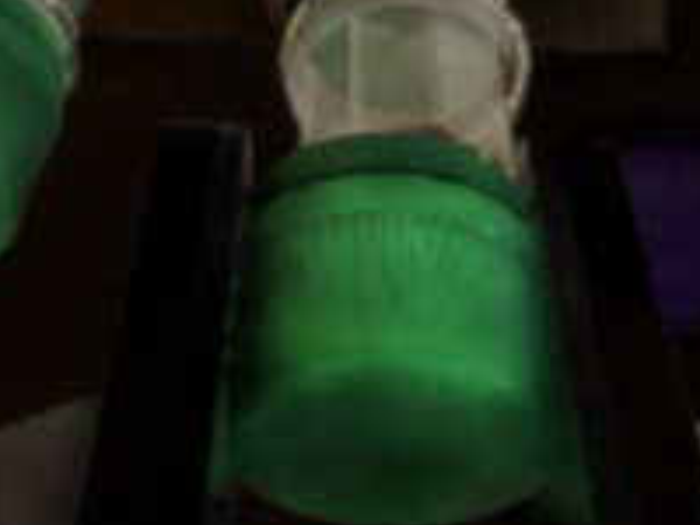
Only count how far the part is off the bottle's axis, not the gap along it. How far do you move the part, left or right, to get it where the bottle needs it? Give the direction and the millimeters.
2.5 mm right
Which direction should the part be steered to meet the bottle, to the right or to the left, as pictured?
It should be steered to the right.
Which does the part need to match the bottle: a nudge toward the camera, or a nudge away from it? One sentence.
It needs a nudge away from the camera.
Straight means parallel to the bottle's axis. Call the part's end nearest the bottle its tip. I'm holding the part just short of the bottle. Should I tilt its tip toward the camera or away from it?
Away from the camera.
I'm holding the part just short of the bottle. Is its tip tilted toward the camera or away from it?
Toward the camera.
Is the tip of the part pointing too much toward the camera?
Yes
